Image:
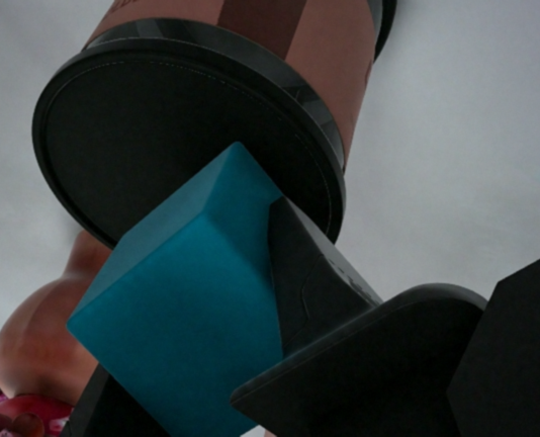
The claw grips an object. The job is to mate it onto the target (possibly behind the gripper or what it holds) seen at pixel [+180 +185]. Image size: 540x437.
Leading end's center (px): (231, 252)
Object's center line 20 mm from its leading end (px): (219, 294)
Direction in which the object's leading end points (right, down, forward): [0.18, -0.42, 0.89]
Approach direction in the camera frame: [0.29, -0.73, 0.62]
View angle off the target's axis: 50°
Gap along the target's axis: 18.1 mm
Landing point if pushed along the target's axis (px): (249, 200)
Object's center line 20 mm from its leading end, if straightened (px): (209, 318)
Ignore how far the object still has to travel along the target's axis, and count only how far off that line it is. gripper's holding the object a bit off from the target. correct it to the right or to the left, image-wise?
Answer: to the left
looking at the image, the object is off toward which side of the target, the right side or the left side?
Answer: the right side
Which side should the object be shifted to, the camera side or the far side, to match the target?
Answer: The far side, 4.8 mm.
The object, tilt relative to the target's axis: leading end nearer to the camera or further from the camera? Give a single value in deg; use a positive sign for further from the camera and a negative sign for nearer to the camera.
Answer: 24
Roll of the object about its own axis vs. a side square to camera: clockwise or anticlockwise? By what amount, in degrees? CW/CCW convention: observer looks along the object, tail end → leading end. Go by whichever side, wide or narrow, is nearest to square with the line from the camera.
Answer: 36° clockwise
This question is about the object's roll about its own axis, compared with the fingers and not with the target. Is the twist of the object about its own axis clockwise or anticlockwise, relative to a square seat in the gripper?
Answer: Clockwise
